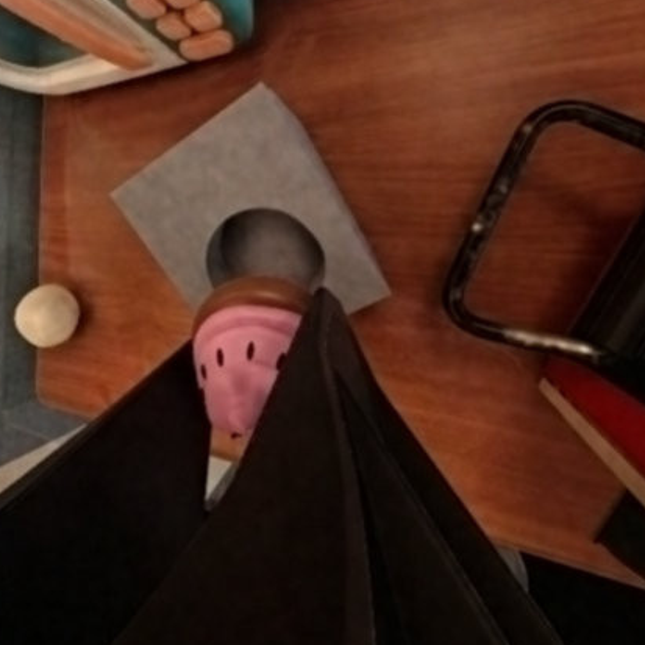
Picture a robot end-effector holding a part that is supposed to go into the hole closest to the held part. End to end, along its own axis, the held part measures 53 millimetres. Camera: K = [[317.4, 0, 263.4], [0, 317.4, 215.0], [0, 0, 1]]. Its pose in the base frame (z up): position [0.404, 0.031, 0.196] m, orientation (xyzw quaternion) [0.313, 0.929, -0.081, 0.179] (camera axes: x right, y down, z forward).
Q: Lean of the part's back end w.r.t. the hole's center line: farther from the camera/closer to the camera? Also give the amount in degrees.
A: 9° farther

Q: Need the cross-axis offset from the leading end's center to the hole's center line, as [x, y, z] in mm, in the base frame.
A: [0.0, -10.3, 4.0]

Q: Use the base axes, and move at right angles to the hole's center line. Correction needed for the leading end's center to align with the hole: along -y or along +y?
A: -y

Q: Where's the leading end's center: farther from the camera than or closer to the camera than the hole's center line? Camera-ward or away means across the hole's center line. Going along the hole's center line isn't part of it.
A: farther

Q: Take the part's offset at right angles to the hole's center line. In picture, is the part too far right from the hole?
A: Yes

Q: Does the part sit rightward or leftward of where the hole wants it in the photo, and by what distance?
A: Rightward, 9 mm

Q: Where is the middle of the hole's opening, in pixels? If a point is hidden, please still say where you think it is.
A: (263, 267)

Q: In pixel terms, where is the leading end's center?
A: (276, 300)

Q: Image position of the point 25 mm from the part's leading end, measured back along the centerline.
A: (265, 347)

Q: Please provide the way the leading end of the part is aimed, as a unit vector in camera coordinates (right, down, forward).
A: [0.18, -0.39, 0.90]

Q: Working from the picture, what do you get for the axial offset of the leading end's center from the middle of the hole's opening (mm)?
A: 13

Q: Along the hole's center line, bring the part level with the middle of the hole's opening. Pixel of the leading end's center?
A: (280, 285)
